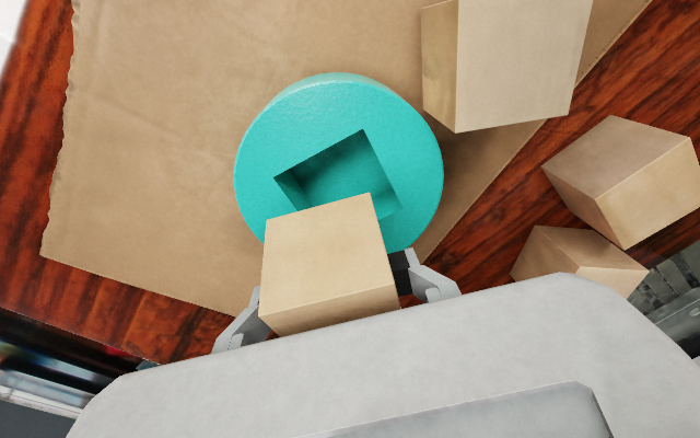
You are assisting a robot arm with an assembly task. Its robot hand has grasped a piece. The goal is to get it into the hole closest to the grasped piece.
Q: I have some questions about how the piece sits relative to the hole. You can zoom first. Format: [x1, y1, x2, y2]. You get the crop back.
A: [140, 118, 460, 438]
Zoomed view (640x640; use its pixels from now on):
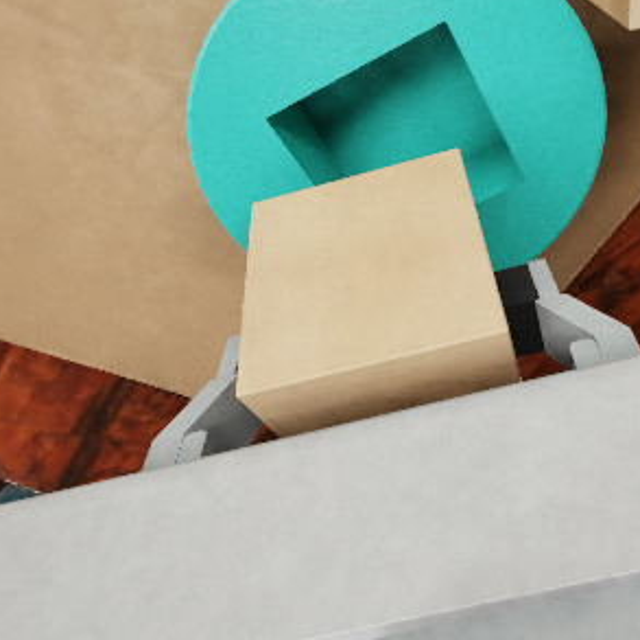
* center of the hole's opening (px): [401, 150]
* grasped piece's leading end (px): [382, 238]
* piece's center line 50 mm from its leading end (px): [400, 387]
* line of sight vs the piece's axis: 50°
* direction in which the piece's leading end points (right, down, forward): [-0.13, -0.71, 0.69]
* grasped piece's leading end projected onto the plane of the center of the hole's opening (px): [382, 206]
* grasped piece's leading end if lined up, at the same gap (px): [403, 180]
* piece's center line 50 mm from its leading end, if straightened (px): [384, 357]
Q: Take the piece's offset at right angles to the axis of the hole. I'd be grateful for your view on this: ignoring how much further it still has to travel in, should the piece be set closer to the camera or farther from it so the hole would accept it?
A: closer
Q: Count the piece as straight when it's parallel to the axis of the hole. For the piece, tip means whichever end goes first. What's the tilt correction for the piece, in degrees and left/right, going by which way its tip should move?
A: 4° right
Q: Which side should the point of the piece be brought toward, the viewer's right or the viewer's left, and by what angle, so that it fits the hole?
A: The viewer's right, 4°
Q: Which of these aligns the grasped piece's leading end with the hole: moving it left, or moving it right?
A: right
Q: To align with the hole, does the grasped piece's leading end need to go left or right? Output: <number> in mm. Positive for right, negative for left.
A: +7.2
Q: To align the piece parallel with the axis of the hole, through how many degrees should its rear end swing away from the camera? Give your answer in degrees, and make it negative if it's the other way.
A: -15
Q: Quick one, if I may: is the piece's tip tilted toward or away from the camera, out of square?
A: Toward
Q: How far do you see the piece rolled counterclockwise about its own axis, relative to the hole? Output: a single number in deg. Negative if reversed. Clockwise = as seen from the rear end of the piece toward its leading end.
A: -13
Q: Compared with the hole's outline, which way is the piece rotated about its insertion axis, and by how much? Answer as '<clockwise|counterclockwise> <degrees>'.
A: clockwise 13
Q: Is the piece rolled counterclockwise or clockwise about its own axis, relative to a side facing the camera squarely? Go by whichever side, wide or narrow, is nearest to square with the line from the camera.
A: counterclockwise
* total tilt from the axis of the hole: 15°
